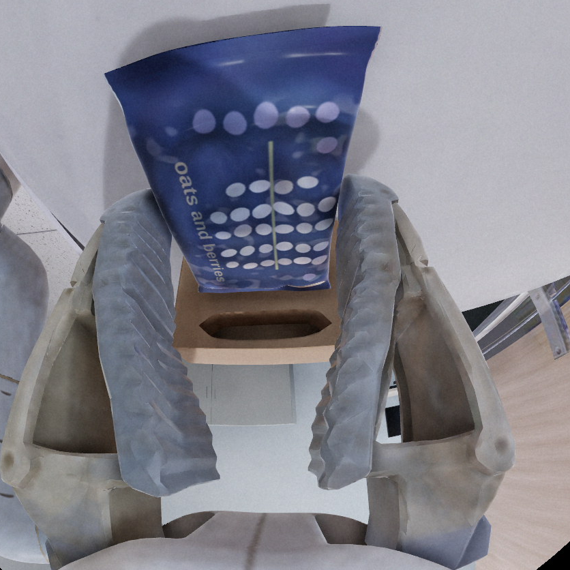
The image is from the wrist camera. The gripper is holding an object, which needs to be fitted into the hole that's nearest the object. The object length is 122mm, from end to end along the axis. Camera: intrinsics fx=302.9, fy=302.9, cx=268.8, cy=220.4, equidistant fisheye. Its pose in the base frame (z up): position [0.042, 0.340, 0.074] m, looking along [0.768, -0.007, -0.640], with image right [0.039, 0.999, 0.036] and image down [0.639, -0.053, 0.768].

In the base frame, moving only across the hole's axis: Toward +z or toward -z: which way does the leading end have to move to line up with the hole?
+z
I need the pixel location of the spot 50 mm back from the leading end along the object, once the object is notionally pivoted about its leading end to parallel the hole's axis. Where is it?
(256, 230)
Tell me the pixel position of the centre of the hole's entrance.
(264, 324)
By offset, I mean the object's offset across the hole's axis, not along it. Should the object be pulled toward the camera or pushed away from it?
pulled
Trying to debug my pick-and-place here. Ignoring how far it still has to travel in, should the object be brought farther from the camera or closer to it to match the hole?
Closer
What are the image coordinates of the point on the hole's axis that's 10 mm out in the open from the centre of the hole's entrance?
(263, 317)
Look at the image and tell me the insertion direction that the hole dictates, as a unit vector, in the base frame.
[1.00, 0.00, 0.00]
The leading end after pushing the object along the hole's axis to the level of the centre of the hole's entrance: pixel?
(264, 298)
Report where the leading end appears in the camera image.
(263, 291)
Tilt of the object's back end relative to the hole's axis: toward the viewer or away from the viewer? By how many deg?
0 degrees
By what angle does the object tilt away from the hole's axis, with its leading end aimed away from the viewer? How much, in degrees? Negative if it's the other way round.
0
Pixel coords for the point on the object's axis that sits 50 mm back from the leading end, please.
(254, 231)
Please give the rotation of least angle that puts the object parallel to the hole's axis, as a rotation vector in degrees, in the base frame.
[0, 0, -1]
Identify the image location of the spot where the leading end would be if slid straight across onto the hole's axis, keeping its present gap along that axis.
(263, 319)
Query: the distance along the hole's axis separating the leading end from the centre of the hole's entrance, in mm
8 mm
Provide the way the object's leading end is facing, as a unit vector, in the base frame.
[1.00, 0.01, -0.01]
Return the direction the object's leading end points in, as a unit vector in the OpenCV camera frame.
[0.05, 0.63, 0.77]
